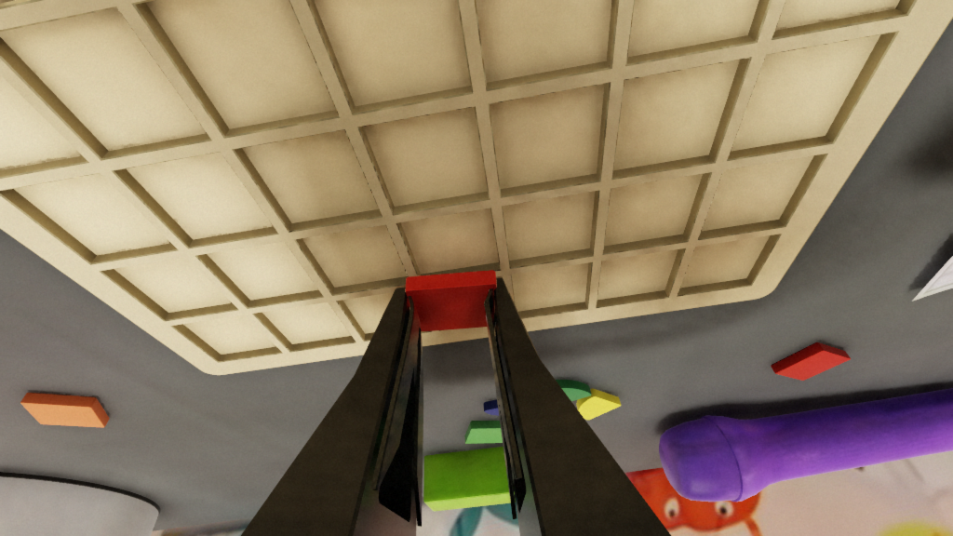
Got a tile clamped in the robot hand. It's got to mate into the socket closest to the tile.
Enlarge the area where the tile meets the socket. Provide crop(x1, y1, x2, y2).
crop(320, 130, 540, 350)
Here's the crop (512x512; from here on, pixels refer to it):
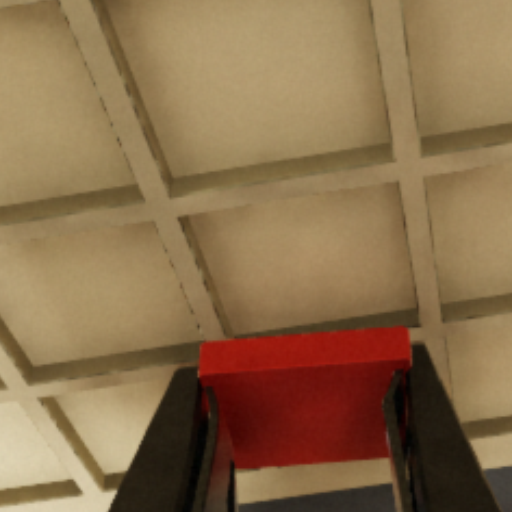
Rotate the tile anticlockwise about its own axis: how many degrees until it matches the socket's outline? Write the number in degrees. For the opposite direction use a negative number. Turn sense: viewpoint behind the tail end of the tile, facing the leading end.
4
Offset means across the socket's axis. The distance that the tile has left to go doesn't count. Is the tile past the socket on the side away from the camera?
Yes
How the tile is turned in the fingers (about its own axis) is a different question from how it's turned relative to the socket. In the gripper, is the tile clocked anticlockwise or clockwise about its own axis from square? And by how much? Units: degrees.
Anticlockwise, 1°
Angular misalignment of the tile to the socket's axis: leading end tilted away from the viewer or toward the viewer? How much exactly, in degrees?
Toward, 6°
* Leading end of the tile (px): (314, 386)
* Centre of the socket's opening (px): (308, 275)
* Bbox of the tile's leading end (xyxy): [198, 323, 413, 439]
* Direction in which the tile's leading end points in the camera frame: [-0.05, -0.82, 0.58]
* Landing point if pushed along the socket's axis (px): (311, 327)
